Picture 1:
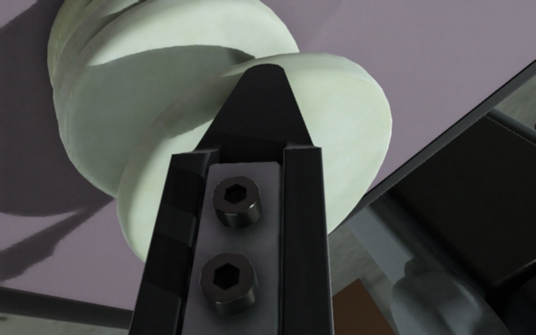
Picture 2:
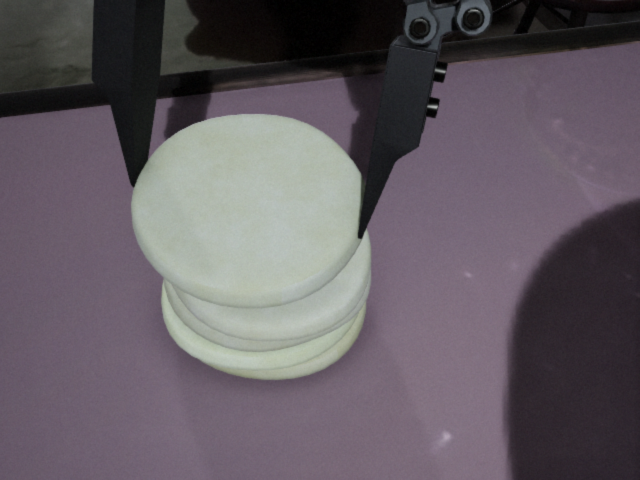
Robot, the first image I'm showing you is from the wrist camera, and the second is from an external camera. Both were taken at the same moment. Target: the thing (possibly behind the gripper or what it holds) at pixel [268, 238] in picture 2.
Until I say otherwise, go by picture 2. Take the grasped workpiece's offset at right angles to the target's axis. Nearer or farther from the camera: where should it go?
farther
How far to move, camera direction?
7 mm away from the camera.
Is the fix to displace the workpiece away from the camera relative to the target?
Yes
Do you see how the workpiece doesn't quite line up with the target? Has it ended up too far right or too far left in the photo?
It's ended up too far left.
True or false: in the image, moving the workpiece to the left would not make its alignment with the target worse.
False
